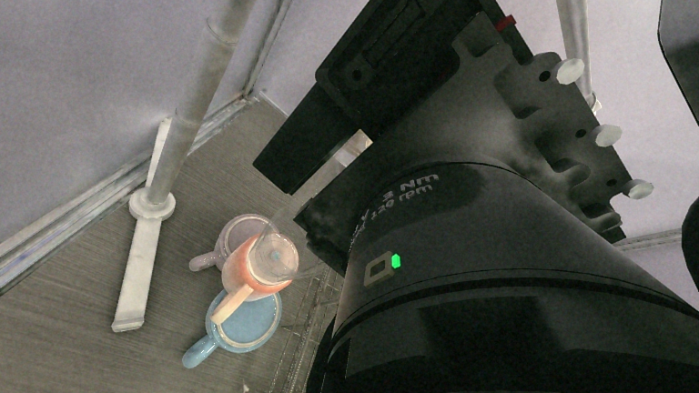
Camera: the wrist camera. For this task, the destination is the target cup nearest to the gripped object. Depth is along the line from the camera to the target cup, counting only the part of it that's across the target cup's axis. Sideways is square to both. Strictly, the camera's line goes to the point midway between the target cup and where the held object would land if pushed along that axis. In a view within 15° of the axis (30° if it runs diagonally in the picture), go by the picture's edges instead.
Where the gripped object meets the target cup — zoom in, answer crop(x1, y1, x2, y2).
crop(210, 150, 370, 310)
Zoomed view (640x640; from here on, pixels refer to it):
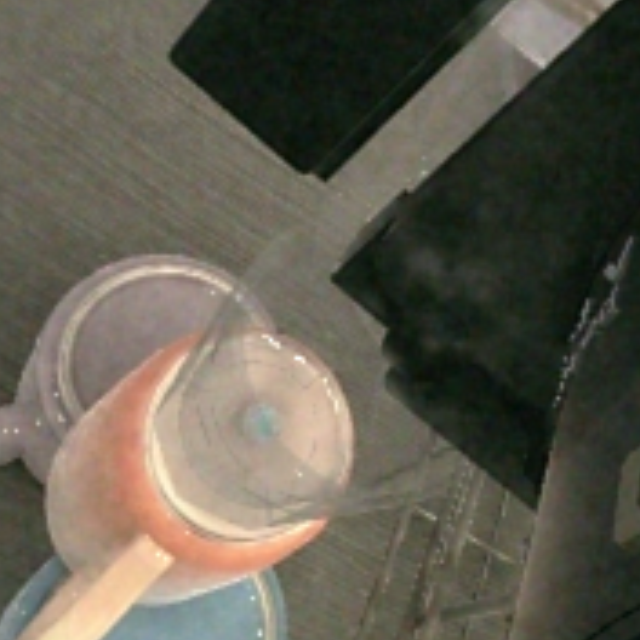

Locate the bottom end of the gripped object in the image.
(429, 284)

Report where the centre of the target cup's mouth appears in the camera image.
(382, 347)

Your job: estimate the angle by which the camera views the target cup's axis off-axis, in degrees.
34

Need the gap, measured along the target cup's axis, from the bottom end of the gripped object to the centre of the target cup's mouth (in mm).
32.1

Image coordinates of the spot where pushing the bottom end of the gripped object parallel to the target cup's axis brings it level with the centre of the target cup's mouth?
(367, 324)
